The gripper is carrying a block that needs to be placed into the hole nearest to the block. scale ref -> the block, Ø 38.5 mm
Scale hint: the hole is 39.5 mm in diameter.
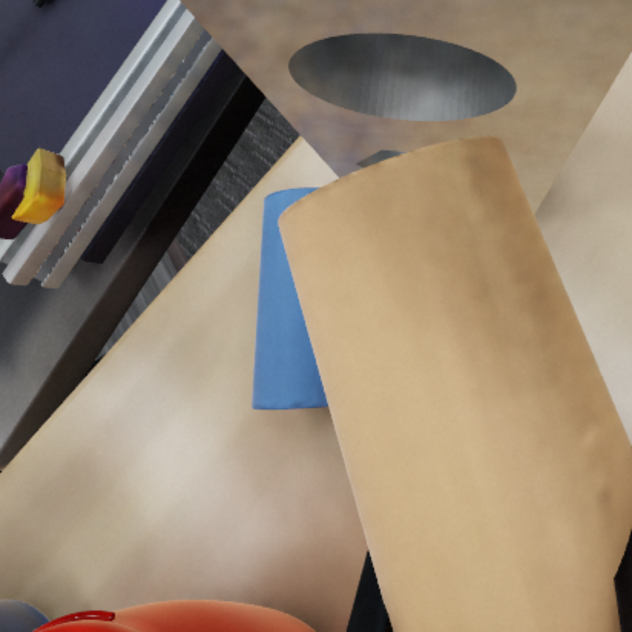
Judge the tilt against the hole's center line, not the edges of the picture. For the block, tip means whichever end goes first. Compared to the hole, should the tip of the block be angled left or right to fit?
Right.
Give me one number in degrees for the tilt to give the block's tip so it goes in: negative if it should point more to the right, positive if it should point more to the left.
-25.4°
